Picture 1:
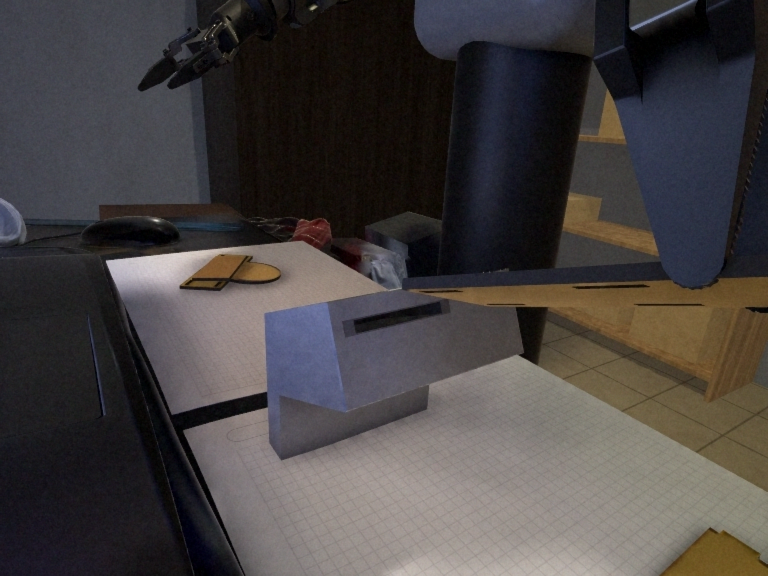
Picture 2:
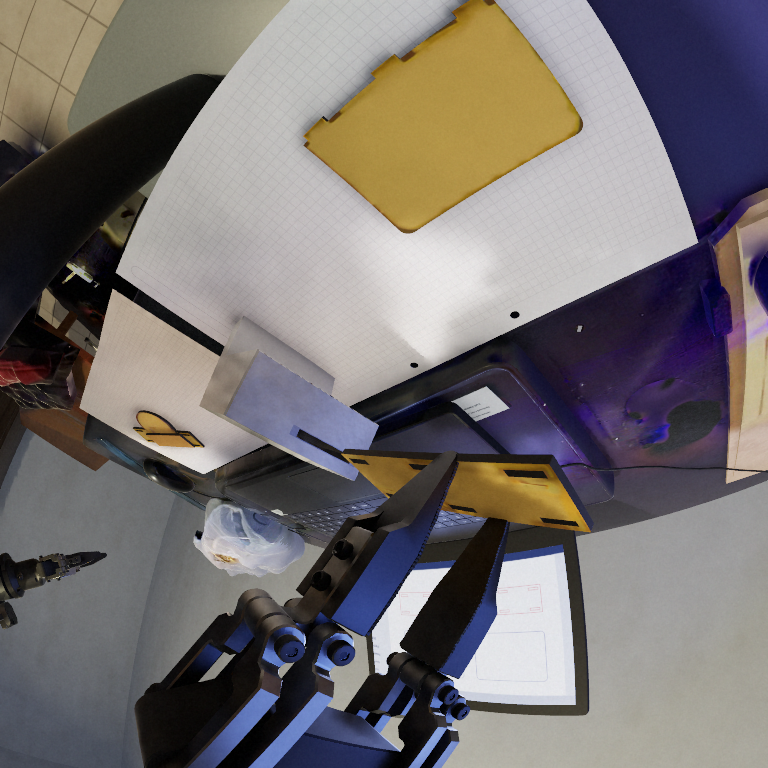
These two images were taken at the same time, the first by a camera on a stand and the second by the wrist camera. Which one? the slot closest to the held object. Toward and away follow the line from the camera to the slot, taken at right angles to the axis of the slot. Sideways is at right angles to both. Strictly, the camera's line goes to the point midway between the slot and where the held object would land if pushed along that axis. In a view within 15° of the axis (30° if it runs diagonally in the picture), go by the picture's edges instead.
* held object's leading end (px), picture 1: (448, 293)
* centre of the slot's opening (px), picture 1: (400, 316)
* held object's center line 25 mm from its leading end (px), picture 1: (525, 291)
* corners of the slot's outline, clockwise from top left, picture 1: (353, 320), (439, 301), (442, 313), (355, 333)
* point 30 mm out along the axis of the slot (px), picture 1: (457, 311)
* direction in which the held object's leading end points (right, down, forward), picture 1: [-0.62, 0.03, 0.78]
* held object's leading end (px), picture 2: (367, 475)
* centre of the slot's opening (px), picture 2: (325, 447)
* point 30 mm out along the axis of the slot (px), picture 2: (357, 456)
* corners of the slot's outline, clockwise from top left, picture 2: (299, 428), (352, 456), (349, 464), (296, 436)
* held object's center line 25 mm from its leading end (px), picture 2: (400, 480)
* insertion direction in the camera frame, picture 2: [-0.62, -0.01, 0.79]
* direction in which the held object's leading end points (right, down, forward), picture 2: [-0.58, 0.11, 0.81]
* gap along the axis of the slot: 34.9 mm
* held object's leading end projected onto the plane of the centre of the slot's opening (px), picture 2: (329, 461)
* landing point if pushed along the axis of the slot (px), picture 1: (382, 302)
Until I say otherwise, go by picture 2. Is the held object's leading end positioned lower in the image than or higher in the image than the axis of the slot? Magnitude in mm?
6.7 mm lower
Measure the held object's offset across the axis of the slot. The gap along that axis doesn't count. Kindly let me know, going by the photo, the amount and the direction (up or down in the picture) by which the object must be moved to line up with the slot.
Up, 6.7 mm
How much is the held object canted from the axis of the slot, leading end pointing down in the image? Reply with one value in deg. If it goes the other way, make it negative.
6
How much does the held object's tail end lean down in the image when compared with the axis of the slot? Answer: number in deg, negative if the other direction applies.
-6
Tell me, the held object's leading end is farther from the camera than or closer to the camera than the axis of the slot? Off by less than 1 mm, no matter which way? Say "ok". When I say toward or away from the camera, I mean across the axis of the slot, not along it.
farther
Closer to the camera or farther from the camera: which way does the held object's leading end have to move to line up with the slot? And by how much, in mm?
5.4 mm closer
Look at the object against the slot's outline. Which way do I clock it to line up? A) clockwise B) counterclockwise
B
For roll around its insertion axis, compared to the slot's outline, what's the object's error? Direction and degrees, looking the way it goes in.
Clockwise 17°
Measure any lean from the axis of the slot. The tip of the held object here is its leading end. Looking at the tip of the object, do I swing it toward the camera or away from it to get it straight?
Toward
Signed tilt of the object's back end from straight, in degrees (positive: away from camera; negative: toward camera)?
-5°
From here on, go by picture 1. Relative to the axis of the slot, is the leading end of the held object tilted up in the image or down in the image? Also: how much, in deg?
5° up
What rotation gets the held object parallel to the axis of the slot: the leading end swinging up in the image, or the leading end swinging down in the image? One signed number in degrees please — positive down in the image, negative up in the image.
5
